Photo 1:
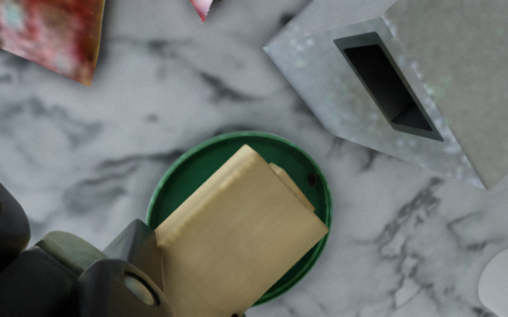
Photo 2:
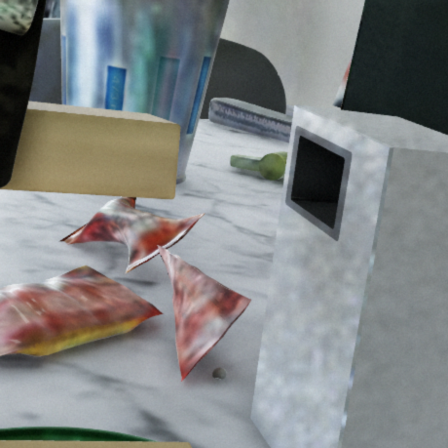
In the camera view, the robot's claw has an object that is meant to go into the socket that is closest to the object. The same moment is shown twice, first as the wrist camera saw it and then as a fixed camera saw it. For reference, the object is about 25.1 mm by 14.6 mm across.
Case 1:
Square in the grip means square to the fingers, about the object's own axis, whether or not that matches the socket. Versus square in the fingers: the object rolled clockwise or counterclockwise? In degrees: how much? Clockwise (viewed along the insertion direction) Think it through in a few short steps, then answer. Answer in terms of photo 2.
Across its leading end, its midline runs from (159, 190) to (165, 118)
Square in the fingers, that would run from (159, 190) to (165, 118)
So it's rolled about 0°
Answer: 0 degrees
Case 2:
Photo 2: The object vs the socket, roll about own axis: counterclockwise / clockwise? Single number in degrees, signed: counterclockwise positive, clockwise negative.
5
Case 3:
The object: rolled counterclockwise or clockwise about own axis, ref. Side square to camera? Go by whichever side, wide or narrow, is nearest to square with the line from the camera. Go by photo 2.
clockwise
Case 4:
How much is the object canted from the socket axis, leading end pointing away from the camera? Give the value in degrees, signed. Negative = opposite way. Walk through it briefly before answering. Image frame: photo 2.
Leading end at (162, 154)
20 mm back along its center line: (59, 146)
If it were straight, that would be at (59, 146)
The difference has a component of 0.2 px closer to the camera
At about 0.73 px/mm, that's 0.2 / 0.73 = 0.3 mm
Its tail end leans asin(0.3 / 20) = 1° that way, so its leading end points farther from the camera
Answer: 1
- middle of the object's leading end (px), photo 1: (286, 184)
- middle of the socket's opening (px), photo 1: (386, 89)
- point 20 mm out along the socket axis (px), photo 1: (327, 144)
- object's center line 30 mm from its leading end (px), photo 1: (193, 273)
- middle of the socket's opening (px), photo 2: (315, 180)
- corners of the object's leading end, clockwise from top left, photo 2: (150, 113), (181, 124), (175, 200), (145, 181)
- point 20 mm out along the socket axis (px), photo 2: (229, 173)
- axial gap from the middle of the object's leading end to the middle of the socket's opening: 34.4 mm
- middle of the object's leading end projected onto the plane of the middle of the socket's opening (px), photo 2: (316, 167)
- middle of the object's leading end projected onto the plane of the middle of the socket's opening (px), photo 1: (391, 86)
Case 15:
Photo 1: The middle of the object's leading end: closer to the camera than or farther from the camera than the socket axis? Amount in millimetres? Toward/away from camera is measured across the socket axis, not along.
closer, 2.8 mm
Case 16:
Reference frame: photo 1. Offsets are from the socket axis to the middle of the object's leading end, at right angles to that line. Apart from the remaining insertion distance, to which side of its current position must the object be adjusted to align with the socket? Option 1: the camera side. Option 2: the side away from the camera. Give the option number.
2
